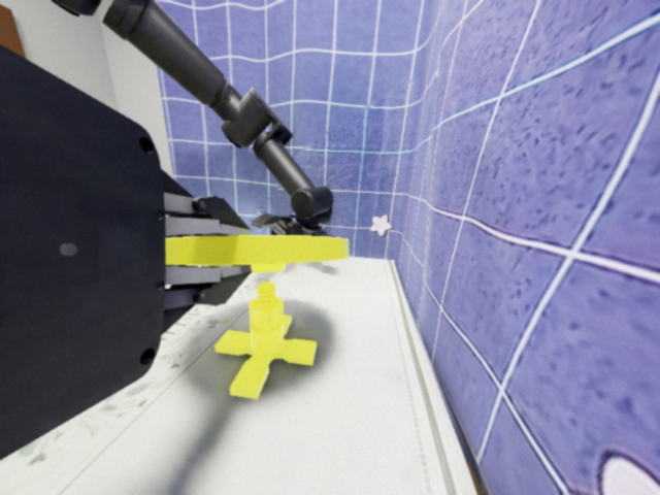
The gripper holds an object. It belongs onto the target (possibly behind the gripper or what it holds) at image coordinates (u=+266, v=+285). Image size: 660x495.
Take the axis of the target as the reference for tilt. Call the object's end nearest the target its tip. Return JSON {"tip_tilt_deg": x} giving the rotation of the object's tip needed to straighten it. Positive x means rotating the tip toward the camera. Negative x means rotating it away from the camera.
{"tip_tilt_deg": -19}
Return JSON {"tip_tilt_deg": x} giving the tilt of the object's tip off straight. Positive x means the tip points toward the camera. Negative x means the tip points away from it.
{"tip_tilt_deg": 19}
